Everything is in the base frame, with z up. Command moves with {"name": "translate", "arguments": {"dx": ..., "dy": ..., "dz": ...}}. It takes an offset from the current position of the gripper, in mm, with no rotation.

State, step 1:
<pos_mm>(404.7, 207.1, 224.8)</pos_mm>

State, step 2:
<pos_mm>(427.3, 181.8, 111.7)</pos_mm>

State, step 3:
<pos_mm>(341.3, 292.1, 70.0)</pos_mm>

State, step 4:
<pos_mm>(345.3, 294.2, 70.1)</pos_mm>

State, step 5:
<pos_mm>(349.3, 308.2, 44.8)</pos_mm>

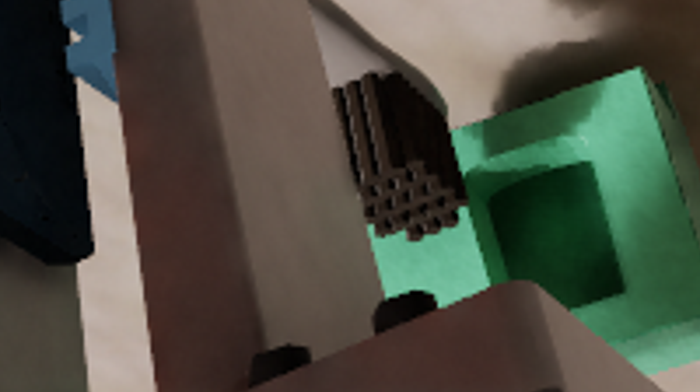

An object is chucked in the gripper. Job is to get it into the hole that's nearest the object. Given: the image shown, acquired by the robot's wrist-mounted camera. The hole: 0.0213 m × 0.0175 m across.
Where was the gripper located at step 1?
(404.7, 207.1, 224.8)
